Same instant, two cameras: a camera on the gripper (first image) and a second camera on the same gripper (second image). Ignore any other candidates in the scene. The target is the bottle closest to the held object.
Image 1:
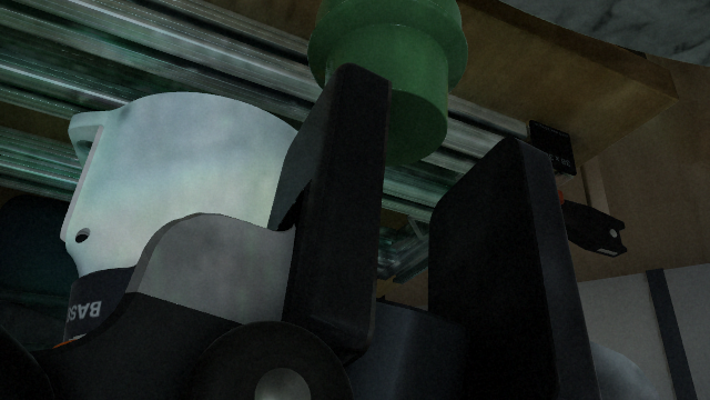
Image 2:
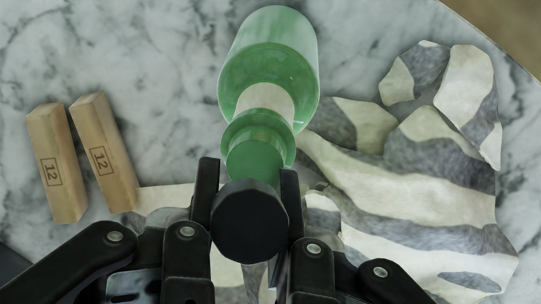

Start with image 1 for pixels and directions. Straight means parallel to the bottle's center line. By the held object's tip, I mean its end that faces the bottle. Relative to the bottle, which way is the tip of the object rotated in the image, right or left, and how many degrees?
Right, 11 degrees

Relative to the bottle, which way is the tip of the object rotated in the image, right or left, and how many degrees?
Right, 11 degrees
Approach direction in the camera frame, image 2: [0.05, -0.39, 0.92]

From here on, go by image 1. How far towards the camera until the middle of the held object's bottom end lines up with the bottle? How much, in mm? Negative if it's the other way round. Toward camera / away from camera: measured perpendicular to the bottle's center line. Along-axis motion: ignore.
-1.6

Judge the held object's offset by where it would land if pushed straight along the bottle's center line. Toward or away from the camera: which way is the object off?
Toward the camera
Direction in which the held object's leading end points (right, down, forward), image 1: [0.23, -0.91, 0.34]
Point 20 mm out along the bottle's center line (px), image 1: (380, 244)
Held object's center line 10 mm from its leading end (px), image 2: (248, 223)
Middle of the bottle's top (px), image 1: (384, 132)
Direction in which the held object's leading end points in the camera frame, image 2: [-0.08, -0.19, 0.98]
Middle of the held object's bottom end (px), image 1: (383, 314)
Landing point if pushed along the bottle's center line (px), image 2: (254, 171)
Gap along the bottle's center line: 30.6 mm

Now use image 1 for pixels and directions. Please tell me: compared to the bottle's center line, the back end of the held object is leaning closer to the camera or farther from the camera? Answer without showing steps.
Farther
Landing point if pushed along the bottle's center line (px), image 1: (388, 125)
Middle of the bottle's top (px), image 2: (254, 166)
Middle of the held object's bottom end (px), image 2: (246, 213)
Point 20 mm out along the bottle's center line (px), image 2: (250, 192)
